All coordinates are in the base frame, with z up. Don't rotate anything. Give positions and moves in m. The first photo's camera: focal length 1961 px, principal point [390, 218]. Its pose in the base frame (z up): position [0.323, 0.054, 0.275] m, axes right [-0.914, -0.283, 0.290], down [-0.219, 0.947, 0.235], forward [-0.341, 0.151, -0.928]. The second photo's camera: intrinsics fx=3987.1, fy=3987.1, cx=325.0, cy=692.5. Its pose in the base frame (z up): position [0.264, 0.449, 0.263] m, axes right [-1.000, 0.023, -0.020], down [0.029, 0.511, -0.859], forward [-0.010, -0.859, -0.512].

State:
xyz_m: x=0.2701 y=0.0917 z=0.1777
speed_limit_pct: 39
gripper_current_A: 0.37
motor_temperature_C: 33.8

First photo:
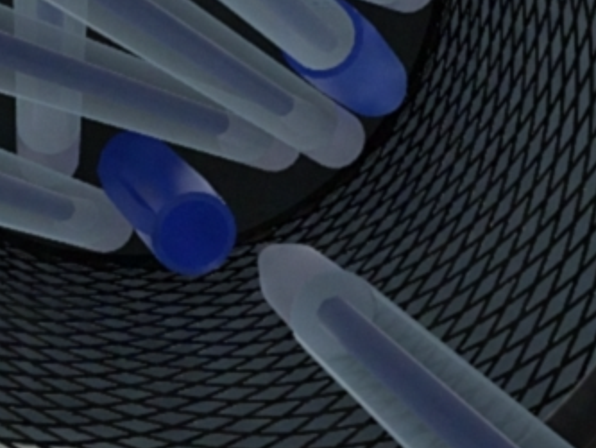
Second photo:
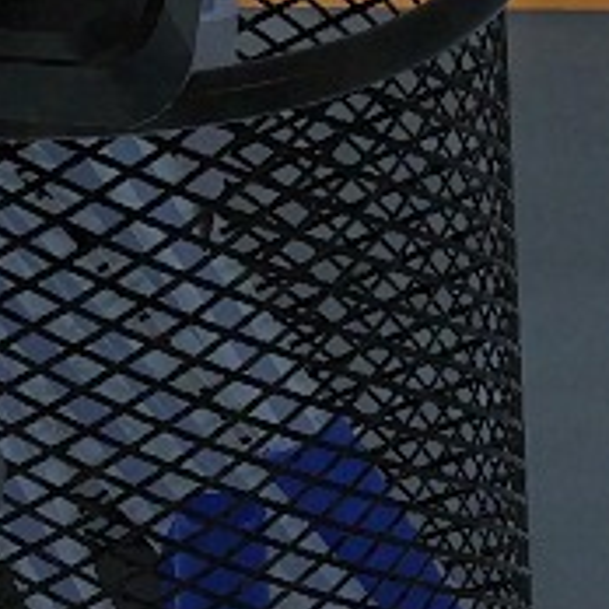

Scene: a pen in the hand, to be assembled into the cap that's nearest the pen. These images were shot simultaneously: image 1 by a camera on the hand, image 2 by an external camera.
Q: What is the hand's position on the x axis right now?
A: 0.2701 m
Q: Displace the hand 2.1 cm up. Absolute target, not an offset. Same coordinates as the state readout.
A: x=0.2701 y=0.0917 z=0.1987
